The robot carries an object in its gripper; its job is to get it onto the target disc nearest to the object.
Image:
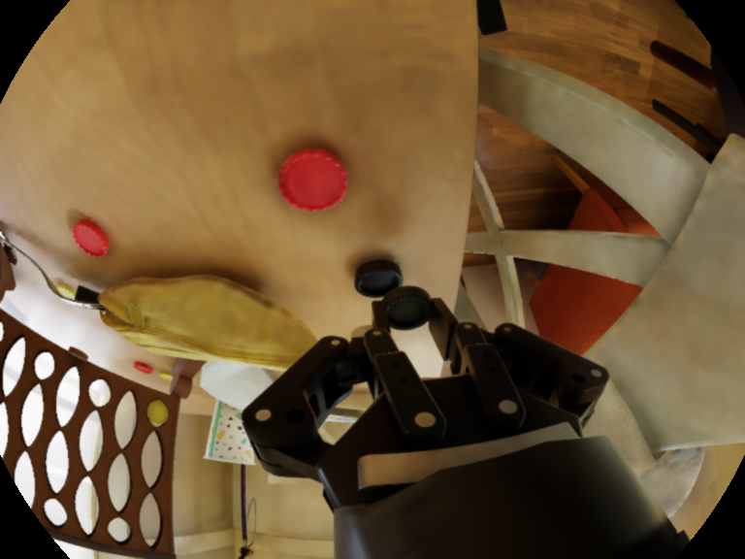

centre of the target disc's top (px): (379, 284)
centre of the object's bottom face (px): (406, 304)
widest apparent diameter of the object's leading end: 52 px
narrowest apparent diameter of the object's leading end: 36 px
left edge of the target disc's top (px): (354, 288)
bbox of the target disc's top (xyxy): [354, 268, 403, 298]
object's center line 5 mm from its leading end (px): (407, 310)
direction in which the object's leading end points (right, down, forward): [-0.03, -0.63, 0.77]
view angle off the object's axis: 45°
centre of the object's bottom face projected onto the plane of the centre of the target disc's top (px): (402, 282)

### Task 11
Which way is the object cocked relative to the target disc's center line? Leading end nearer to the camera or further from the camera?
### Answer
further

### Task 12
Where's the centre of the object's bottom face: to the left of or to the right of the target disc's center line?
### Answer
right
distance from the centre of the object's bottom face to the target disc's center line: 0.0149 m
